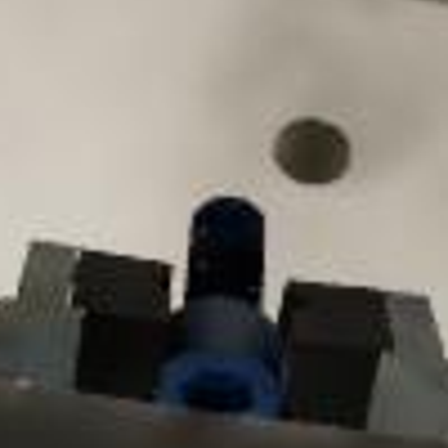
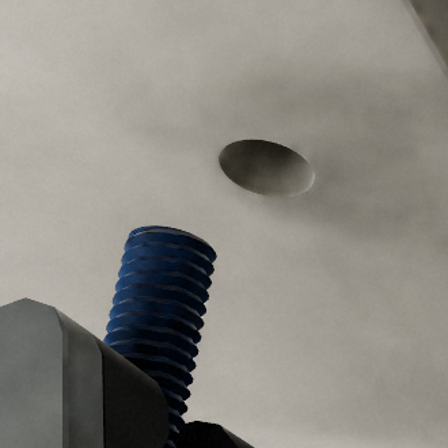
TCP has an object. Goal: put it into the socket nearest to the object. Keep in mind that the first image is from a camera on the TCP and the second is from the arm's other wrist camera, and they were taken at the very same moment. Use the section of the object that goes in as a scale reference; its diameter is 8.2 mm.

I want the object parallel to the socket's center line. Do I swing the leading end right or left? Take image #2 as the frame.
Right

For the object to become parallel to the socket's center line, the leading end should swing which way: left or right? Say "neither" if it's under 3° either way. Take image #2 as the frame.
Right

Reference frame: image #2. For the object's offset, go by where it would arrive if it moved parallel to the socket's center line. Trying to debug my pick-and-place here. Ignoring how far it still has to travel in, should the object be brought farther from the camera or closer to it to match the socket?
Farther

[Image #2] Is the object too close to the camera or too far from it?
Too close

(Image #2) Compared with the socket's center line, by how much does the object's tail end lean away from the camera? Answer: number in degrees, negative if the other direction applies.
6

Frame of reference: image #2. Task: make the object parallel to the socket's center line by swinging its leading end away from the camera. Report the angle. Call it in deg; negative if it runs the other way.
6
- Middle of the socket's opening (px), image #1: (312,153)
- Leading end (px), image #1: (228,222)
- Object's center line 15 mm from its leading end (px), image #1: (221,310)
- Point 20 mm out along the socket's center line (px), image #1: (286,257)
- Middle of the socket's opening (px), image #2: (265,170)
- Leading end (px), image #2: (172,244)
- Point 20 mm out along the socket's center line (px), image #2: (215,353)
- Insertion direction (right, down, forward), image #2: [0.24, -0.79, 0.56]
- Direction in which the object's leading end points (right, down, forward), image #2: [0.17, -0.86, 0.47]
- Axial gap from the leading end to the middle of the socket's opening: 12.9 mm
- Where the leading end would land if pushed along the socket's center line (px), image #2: (207,128)
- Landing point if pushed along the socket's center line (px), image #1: (247,157)

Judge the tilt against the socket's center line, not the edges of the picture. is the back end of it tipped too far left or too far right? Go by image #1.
right

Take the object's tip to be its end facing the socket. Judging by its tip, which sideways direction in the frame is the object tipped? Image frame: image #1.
Left
